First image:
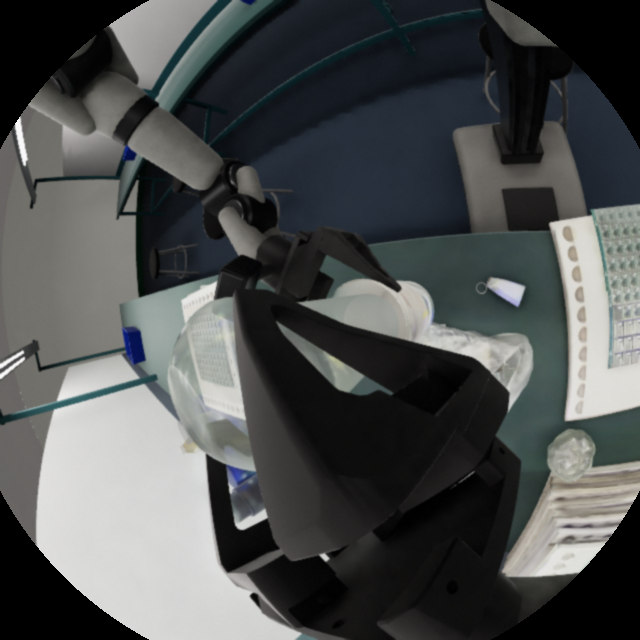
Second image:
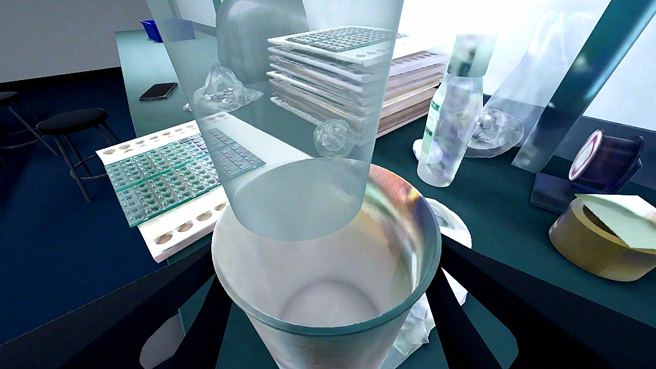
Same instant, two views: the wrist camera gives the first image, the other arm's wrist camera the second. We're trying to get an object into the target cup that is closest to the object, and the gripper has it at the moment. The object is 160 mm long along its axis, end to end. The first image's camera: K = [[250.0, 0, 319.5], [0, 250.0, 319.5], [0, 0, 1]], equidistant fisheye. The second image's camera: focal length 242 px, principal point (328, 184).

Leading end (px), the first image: (370, 324)
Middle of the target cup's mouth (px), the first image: (362, 327)
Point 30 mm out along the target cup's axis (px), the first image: (344, 335)
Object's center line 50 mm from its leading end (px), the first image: (338, 340)
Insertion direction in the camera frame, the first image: [0.61, -0.16, 0.77]
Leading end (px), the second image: (299, 191)
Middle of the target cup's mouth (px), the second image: (326, 215)
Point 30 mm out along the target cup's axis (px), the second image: (323, 150)
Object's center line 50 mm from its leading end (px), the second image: (287, 53)
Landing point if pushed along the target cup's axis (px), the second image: (301, 204)
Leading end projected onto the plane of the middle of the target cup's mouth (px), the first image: (373, 322)

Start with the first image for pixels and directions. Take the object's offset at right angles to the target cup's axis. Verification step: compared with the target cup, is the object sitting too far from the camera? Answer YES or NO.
NO

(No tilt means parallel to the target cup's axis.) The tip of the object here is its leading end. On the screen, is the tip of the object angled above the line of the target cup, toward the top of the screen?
Yes

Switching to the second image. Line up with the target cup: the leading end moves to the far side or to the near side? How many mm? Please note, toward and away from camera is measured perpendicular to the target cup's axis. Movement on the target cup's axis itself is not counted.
Near side, 7.6 mm

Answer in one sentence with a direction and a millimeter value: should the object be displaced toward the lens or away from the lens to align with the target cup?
It should be displaced 7.6 mm toward the lens.
